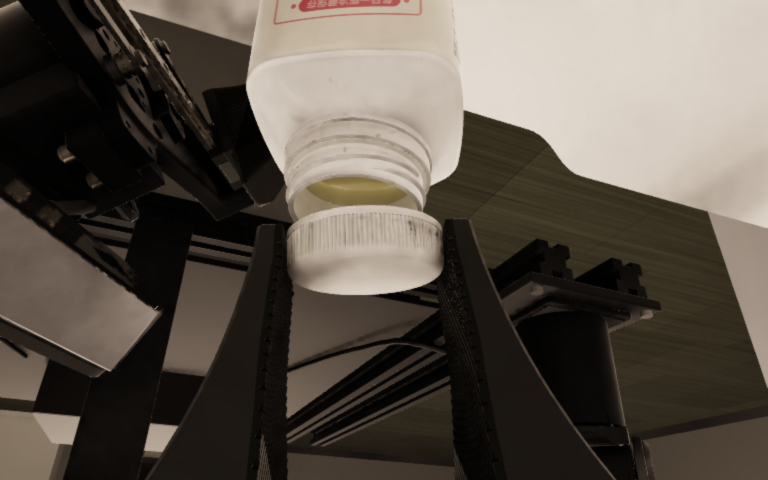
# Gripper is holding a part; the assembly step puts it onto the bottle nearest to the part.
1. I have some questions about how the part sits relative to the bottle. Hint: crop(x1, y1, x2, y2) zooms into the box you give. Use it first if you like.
crop(240, 40, 520, 320)
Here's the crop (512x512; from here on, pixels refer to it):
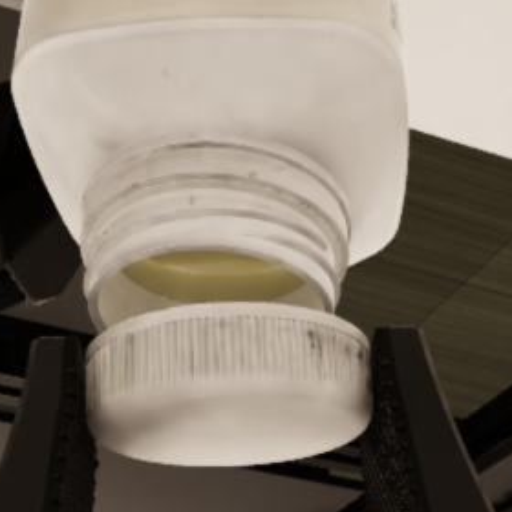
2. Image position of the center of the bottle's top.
(211,317)
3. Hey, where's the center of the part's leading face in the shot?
(228,355)
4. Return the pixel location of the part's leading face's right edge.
(367,352)
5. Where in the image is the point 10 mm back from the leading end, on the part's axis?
(230,424)
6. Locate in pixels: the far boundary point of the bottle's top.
(209,376)
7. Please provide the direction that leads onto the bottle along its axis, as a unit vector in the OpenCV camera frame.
[0.03, -0.87, 0.49]
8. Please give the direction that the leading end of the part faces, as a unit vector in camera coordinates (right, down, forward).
[-0.04, -0.94, 0.33]
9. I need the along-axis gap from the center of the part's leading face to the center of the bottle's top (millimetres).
5.8 mm
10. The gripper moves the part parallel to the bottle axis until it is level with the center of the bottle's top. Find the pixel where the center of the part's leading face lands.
(230,320)
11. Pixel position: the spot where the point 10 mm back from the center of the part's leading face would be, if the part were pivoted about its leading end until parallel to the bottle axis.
(225,419)
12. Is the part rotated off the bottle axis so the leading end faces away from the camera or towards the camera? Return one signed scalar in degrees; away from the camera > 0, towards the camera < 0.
-9.7
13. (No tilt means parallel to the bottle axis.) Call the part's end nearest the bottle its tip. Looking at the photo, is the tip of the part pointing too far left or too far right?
It's pointing too far left.
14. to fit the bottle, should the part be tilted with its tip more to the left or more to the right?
right
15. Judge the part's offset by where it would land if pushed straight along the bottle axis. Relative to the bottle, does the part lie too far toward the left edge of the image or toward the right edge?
It lies too far toward the right edge.
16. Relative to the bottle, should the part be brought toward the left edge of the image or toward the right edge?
It should be brought toward the left edge.
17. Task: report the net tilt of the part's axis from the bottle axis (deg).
10.7°
